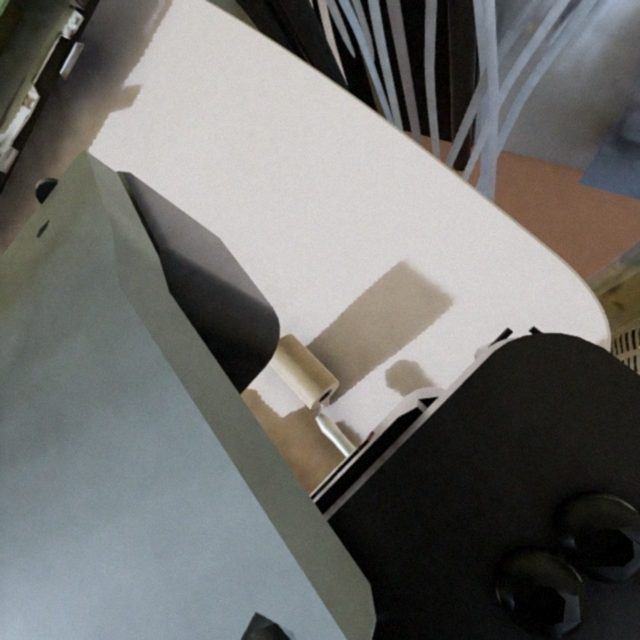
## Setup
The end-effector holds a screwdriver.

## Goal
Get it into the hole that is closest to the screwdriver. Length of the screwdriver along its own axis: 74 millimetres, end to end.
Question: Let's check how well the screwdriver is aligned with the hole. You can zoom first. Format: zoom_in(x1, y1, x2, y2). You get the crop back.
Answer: zoom_in(260, 360, 360, 460)
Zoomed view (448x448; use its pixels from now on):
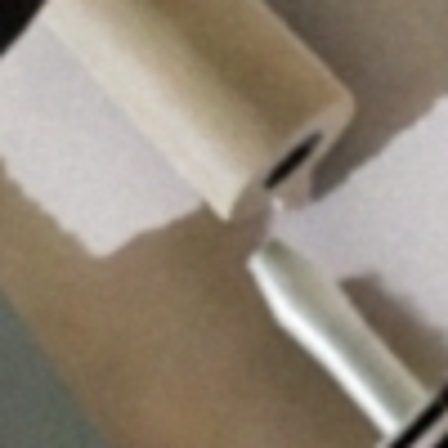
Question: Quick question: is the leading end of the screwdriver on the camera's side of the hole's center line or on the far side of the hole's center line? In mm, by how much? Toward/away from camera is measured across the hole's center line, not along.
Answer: Far side, 5 mm
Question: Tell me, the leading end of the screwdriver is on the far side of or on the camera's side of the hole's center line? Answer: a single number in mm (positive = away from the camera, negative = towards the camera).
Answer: 5
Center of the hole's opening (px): (292,161)
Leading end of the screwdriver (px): (262,251)
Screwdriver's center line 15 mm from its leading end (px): (389,395)
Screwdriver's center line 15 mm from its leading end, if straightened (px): (391,393)
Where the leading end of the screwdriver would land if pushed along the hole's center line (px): (242,228)
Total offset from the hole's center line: 8 mm
